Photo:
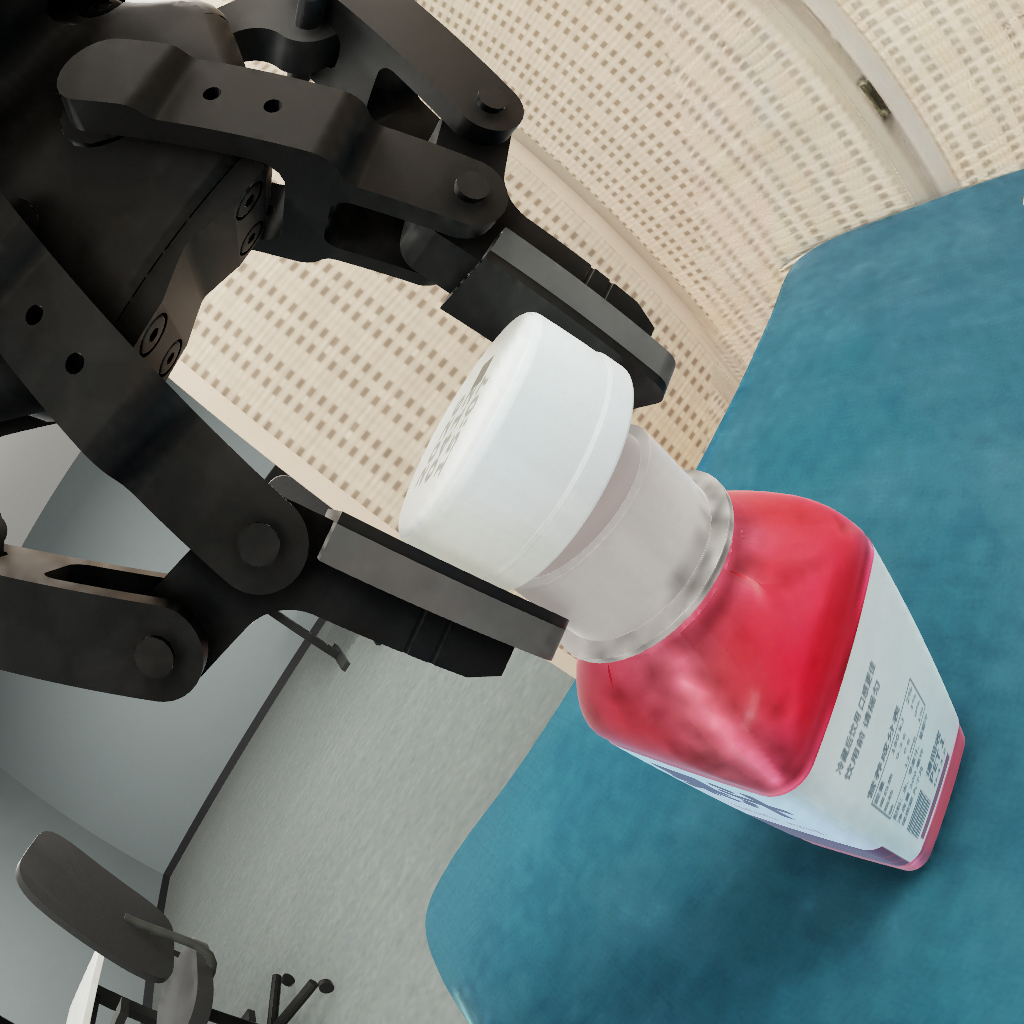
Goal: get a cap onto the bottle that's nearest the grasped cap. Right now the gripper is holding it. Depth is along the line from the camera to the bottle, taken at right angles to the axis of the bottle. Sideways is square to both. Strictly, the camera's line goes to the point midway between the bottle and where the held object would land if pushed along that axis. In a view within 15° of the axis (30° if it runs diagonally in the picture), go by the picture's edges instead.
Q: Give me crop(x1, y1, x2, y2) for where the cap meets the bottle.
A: crop(390, 330, 760, 700)
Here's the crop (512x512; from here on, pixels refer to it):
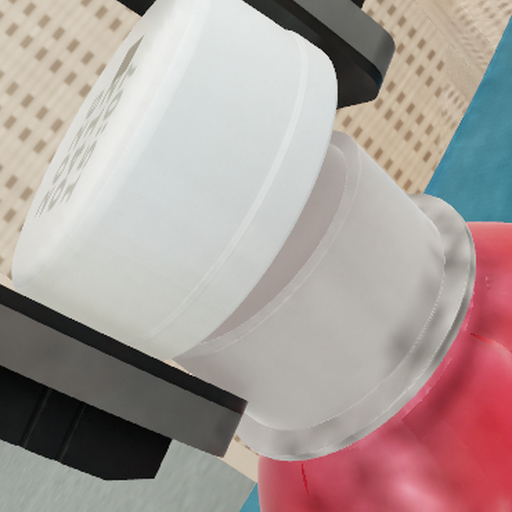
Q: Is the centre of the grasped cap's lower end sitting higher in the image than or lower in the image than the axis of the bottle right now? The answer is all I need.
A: higher
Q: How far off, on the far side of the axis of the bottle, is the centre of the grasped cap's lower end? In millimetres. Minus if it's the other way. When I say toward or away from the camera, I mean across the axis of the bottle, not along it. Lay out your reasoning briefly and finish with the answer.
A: Leading end at (222,199), bottle at (248,237)
Gap along the axis ≈ 6.2 mm
Pushed straight on, it lands at (259,231)
Its miss has a component of 4.5 px toward the camera
Scale that way ≈ 3.41 px/mm
Offset = 4.5 / 3.41 = 1.3 mm
Final answer: -1.3
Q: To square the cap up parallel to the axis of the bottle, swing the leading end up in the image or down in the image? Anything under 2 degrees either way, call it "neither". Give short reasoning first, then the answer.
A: Leading end at (222,199)
10 mm back along its center line: (148,156)
If it were straight, that would be at (157,143)
The difference has a component of 16.1 px down in the image
At about 9.12 px/mm, that's 16.1 / 9.12 = 1.8 mm
Its tail end leans asin(1.8 / 10) = 10° that way, so its leading end points up in the image
Final answer: down
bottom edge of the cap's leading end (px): (133,345)
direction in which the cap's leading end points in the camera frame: [0.84, 0.45, 0.31]
